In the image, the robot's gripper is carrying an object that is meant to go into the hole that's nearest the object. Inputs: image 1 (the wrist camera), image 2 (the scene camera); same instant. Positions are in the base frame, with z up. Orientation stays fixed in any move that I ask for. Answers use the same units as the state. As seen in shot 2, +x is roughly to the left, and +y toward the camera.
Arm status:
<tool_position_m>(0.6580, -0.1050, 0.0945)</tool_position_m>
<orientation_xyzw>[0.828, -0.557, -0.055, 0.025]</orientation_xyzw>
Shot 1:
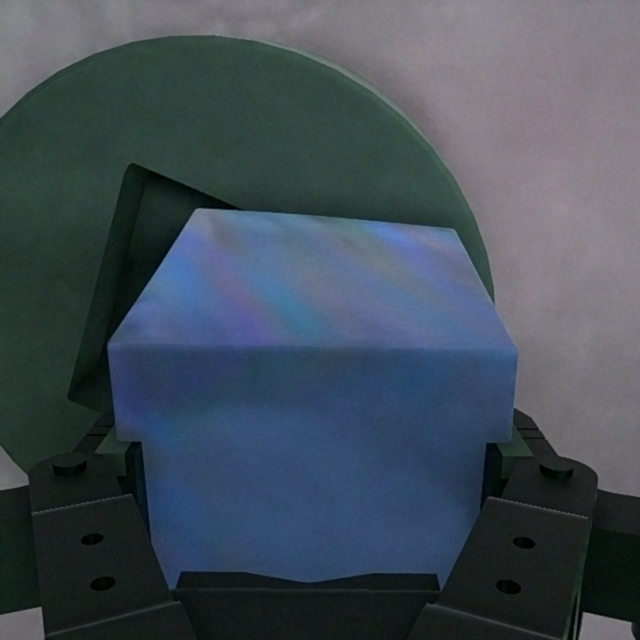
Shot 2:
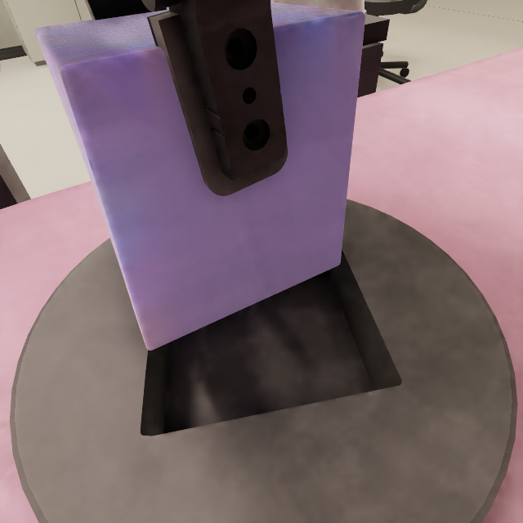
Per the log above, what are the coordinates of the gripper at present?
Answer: (0.6580, -0.1050, 0.0945)
